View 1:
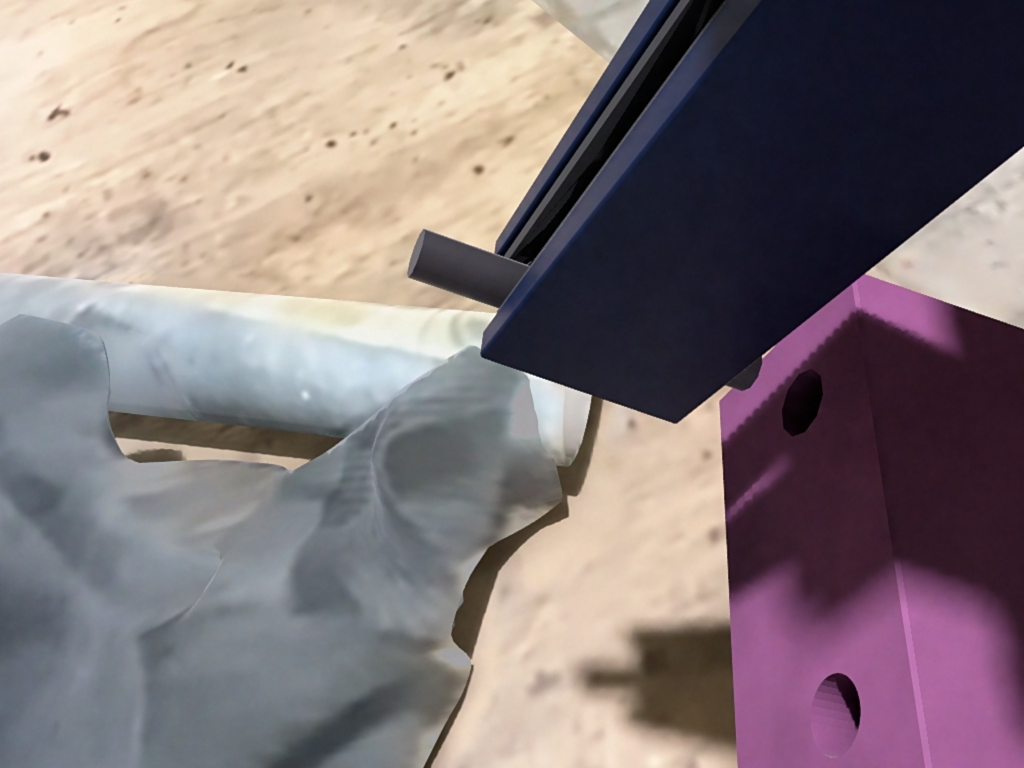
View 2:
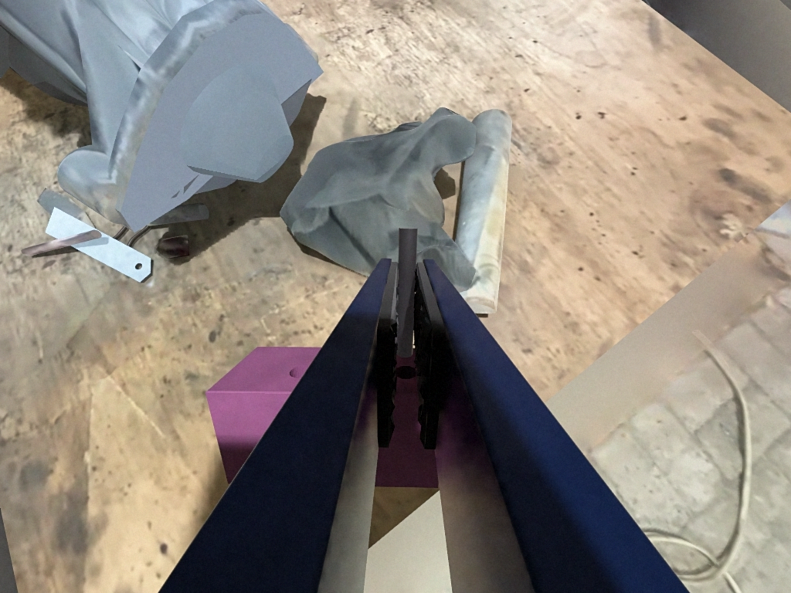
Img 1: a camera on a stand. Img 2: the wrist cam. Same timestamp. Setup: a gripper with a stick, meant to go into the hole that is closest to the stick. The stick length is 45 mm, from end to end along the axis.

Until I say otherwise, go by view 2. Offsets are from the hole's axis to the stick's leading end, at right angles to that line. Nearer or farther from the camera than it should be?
nearer
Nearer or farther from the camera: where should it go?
farther
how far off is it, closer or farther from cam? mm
closer, 4.1 mm
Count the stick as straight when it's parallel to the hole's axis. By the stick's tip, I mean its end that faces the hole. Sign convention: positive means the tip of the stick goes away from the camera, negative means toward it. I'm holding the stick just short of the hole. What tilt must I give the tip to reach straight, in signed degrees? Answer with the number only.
-2
